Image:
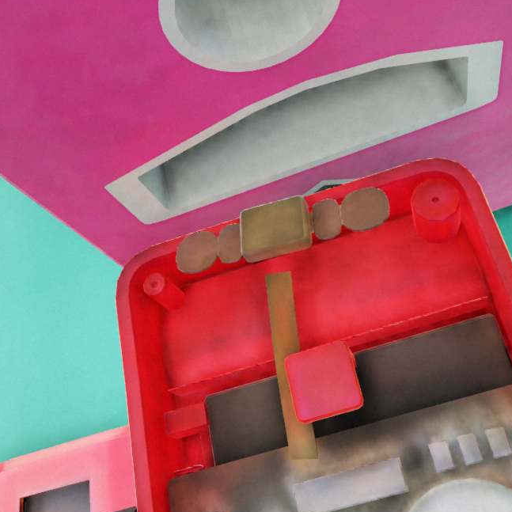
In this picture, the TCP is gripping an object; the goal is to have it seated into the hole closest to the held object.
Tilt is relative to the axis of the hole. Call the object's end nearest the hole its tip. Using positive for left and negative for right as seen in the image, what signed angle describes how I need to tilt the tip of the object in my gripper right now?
2°
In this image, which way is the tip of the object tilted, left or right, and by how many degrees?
Right, 2 degrees
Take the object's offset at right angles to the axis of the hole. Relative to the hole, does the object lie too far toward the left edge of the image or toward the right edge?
It lies too far toward the left edge.
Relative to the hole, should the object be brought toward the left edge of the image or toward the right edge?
It should be brought toward the right edge.
